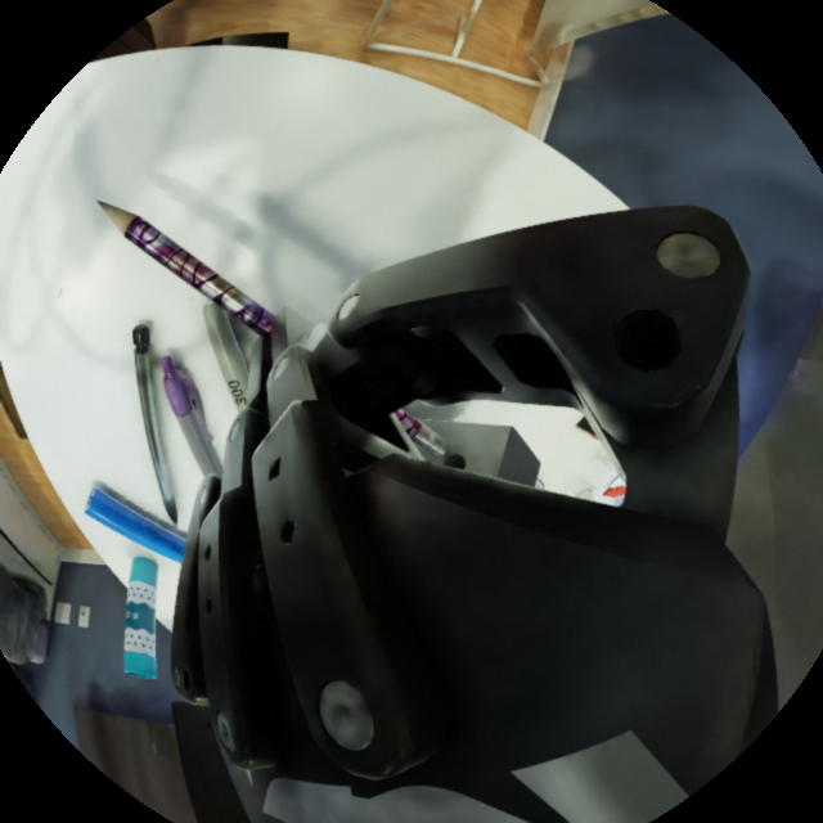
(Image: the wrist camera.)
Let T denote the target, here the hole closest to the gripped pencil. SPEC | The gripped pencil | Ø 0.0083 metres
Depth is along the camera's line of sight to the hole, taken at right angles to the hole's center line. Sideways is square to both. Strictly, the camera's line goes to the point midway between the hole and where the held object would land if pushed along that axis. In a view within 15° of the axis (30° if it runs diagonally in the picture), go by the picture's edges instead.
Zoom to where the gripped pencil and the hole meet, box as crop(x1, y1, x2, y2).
crop(360, 400, 490, 530)
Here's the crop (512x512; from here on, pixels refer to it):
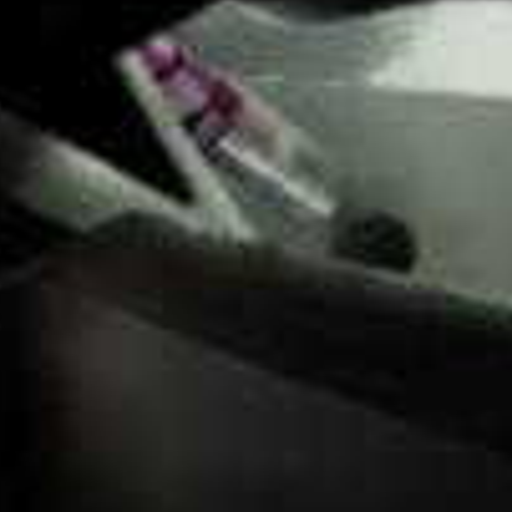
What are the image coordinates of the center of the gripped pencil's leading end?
[322, 193]
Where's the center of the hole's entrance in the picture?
[368, 262]
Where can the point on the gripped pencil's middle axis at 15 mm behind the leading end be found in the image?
[236, 133]
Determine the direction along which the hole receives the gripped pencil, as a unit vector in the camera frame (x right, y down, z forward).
[0.58, 0.48, 0.65]
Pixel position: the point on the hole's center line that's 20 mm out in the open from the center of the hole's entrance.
[268, 189]
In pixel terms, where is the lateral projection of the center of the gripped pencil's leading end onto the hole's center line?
[353, 251]
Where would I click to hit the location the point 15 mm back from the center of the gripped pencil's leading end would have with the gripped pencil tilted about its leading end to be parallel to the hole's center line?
[248, 136]
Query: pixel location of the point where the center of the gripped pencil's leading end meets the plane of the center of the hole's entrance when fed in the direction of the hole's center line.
[337, 205]
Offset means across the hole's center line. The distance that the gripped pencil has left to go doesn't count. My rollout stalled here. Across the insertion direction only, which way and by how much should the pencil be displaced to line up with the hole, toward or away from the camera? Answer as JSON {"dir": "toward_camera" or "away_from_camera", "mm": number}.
{"dir": "toward_camera", "mm": 8.5}
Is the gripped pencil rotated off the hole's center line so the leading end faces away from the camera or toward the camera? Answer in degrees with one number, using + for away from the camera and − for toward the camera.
-7
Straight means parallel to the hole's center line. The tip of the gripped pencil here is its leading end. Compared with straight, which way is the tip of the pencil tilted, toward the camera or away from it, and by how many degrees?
Toward the camera, 7°
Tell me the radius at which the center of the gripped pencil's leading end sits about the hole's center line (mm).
9.0 mm
